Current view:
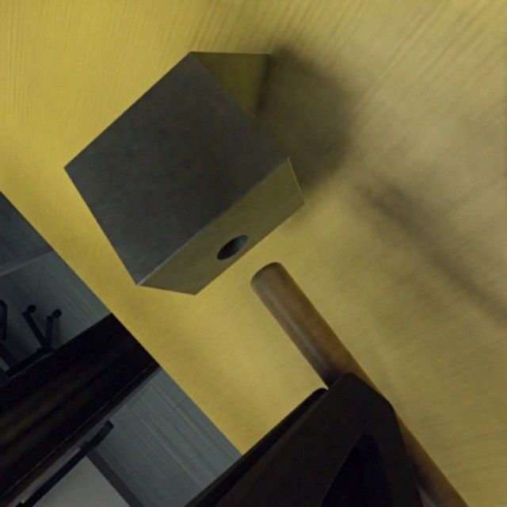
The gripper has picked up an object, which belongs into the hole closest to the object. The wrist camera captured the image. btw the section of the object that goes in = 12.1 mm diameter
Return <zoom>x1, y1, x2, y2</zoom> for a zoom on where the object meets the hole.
<zoom>190, 180, 400, 390</zoom>
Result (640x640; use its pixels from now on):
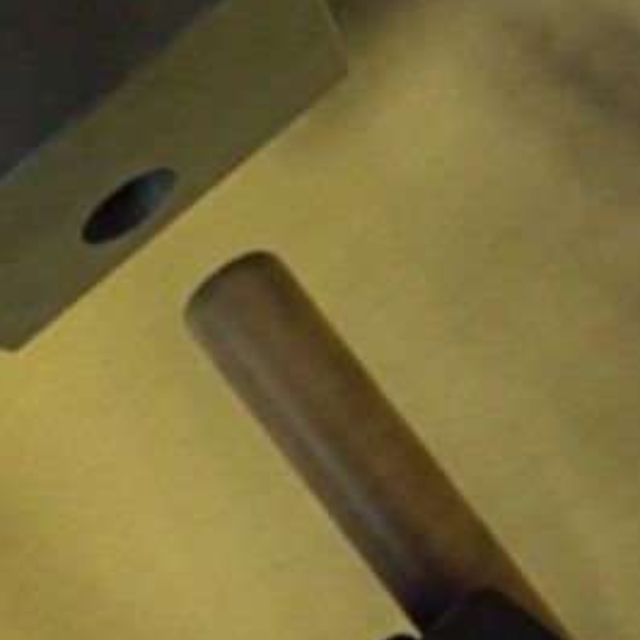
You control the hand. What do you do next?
Move the object 3.1 mm left and 6.5 mm away from the camera. Then slide it straight in.
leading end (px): (222, 279)
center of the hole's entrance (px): (129, 207)
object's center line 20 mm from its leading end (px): (345, 438)
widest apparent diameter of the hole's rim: 115 px
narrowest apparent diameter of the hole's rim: 41 px
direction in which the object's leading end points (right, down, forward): [-0.59, -0.75, 0.31]
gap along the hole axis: 14.8 mm
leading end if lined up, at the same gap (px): (207, 309)
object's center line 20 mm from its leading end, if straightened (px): (345, 438)
